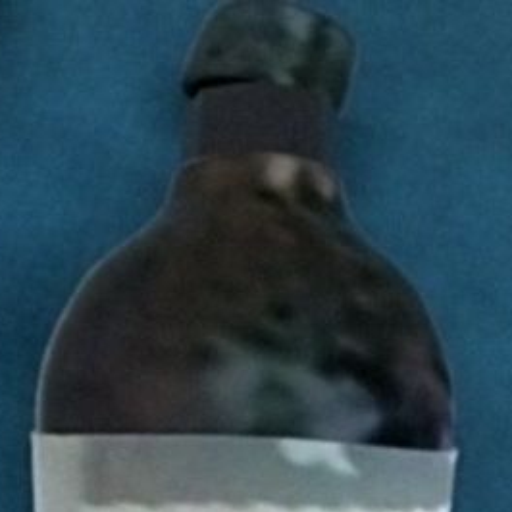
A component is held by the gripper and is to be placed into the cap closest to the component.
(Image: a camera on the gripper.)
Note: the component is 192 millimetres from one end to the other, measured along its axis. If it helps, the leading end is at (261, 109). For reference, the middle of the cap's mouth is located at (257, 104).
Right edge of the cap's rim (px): (326, 125)
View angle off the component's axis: 66 degrees
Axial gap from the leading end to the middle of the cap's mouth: 5.9 mm
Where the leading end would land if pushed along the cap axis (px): (272, 80)
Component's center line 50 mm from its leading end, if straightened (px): (173, 392)
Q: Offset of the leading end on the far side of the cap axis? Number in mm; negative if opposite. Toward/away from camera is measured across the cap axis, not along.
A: -13.7
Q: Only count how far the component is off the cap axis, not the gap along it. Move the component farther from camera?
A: Yes
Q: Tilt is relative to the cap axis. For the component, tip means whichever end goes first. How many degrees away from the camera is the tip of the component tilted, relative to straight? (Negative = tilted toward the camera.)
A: 4°
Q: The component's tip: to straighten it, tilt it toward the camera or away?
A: Toward, by 4°.
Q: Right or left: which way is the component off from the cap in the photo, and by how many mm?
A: Right, 0.9 mm
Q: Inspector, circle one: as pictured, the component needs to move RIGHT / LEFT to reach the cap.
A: Left
